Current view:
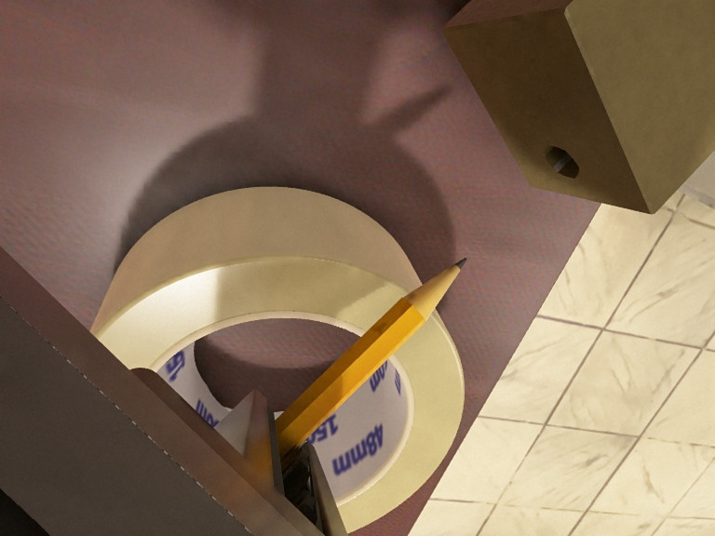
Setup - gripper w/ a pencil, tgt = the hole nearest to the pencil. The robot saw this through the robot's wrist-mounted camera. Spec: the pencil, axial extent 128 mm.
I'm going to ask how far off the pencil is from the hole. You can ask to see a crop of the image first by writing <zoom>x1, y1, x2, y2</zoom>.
<zoom>350, 90, 650, 390</zoom>
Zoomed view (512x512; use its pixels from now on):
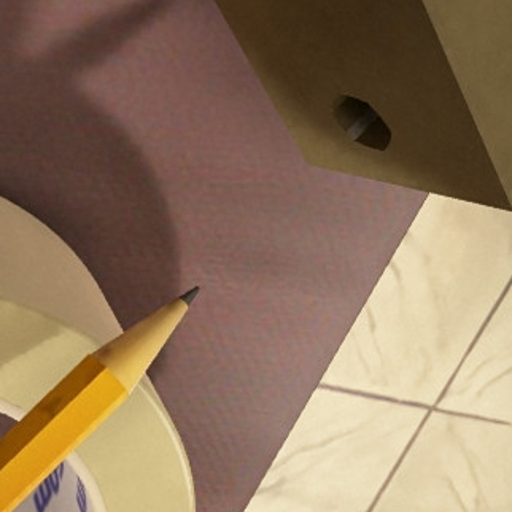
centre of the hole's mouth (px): (360, 122)
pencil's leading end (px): (198, 287)
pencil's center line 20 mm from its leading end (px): (92, 390)
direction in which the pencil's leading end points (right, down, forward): [0.72, -0.68, 0.11]
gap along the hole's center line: 34.8 mm
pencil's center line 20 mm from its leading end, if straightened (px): (94, 393)
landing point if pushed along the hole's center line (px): (370, 111)

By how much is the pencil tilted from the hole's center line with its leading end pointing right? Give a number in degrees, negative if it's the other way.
1.3

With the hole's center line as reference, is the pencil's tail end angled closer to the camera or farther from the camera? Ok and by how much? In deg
0.5° closer

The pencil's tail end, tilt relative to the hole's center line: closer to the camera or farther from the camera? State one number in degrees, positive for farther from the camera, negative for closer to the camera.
-0.5

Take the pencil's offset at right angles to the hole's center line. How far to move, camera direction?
4.1 mm away from the camera.
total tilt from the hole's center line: 1.3°
